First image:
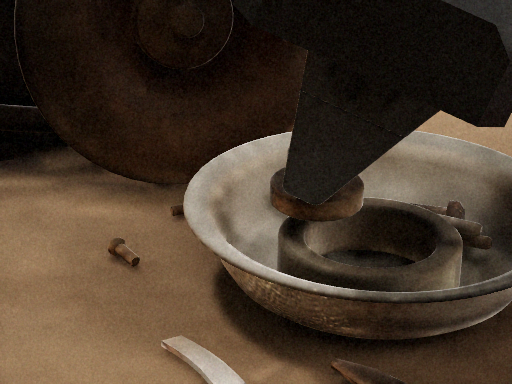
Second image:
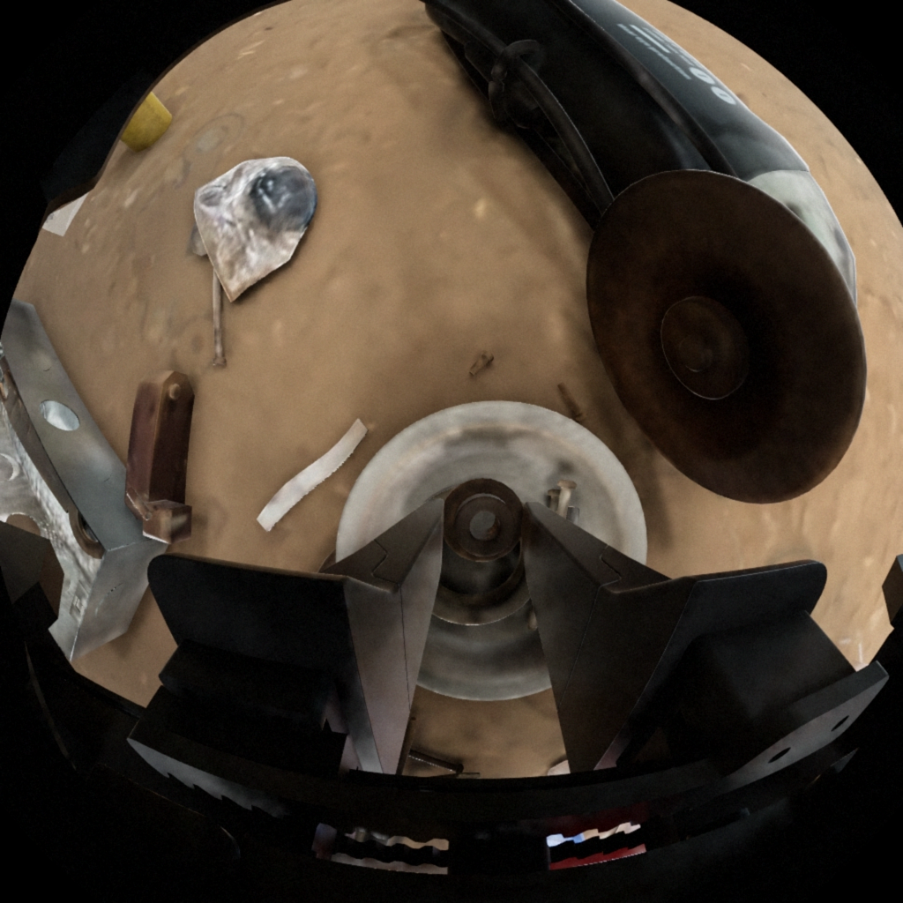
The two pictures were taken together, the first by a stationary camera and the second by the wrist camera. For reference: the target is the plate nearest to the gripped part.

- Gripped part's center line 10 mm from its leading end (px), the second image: [483, 523]
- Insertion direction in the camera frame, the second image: [0.01, 0.00, 1.00]
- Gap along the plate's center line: 1.2 mm
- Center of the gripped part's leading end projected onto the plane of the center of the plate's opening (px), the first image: [315, 205]
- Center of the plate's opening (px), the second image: [497, 567]
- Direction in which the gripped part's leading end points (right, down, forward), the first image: [-0.04, 0.90, 0.43]
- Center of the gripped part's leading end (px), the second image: [481, 517]
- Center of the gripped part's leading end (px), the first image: [316, 201]
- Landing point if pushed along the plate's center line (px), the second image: [481, 517]
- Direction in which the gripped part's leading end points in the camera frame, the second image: [0.01, -0.01, 1.00]
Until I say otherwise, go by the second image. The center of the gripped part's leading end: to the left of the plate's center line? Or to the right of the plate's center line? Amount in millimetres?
Left, 5.3 mm
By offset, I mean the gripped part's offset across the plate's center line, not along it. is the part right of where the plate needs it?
no
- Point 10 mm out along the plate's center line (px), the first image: [381, 169]
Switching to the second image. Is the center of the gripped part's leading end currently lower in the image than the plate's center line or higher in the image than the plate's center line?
Higher
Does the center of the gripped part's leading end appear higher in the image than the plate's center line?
Yes
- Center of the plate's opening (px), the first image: [379, 203]
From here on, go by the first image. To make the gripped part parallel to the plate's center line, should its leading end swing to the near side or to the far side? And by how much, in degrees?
Near side, 0.3 degrees
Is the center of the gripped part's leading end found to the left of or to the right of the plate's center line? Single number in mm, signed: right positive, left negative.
-16.8
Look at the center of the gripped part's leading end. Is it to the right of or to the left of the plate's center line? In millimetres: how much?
Left, 16.8 mm
